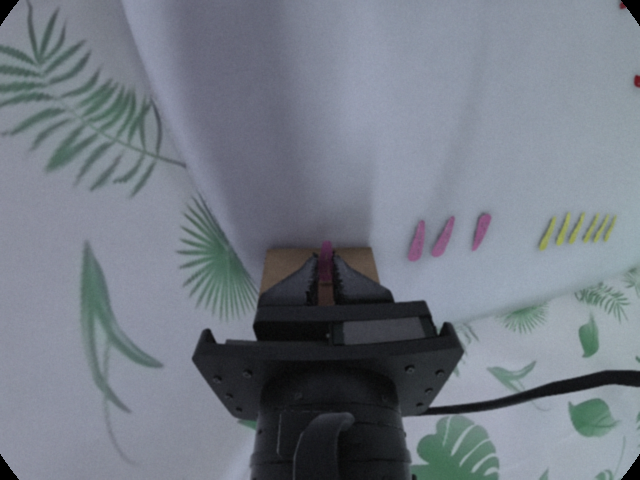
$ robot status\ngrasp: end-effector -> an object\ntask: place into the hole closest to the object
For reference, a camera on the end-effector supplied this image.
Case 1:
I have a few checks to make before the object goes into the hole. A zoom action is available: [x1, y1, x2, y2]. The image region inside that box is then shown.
[290, 210, 390, 310]
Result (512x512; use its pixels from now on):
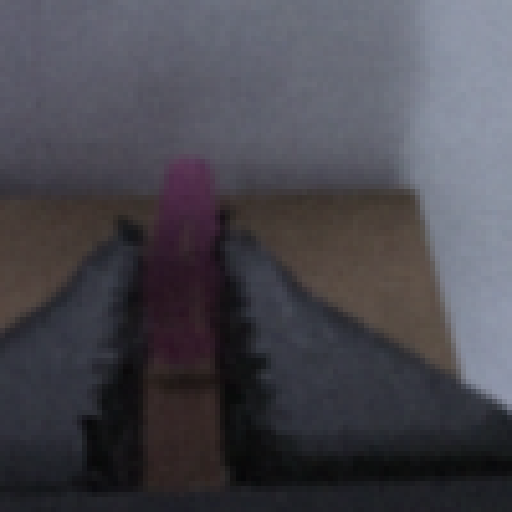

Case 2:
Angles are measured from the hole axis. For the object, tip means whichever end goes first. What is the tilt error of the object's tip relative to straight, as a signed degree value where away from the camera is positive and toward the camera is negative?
+10°

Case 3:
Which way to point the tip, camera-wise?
Toward the camera.

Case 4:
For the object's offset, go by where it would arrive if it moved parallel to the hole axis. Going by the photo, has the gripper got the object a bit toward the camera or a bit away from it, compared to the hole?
A bit away from the camera, 2 mm.

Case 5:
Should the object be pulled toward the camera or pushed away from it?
pulled

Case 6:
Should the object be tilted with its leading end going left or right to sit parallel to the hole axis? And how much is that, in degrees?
1 deg right

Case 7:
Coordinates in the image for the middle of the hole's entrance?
(178, 383)

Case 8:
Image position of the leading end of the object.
(179, 362)

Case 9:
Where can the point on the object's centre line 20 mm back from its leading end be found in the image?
(183, 285)

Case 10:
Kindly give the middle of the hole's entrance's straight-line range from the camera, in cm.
19.7 cm

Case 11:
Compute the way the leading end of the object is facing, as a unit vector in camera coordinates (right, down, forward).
[-0.01, 0.64, 0.77]

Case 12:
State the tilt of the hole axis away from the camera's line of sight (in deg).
40

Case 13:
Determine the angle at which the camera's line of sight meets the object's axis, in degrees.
31

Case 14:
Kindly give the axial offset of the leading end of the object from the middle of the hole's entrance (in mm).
2

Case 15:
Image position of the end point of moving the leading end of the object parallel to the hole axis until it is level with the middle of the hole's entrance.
(179, 371)

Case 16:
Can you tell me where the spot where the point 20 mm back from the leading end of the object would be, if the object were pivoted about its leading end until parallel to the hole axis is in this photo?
(180, 264)

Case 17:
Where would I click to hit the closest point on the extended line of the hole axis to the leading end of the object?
(178, 374)
